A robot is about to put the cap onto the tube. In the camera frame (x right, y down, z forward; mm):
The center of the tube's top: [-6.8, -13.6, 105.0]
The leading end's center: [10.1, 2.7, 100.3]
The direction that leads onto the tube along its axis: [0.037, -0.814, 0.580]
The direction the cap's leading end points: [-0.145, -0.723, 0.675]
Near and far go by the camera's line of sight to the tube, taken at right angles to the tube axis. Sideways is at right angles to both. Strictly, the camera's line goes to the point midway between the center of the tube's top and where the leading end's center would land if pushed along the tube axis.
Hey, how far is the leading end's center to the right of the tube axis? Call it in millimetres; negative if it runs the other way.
17.5
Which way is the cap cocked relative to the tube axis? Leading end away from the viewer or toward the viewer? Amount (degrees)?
7.7° away
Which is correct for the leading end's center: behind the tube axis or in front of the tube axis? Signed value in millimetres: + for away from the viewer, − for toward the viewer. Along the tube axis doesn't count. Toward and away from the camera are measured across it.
5.5
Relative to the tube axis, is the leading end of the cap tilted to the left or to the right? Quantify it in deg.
10.4° left
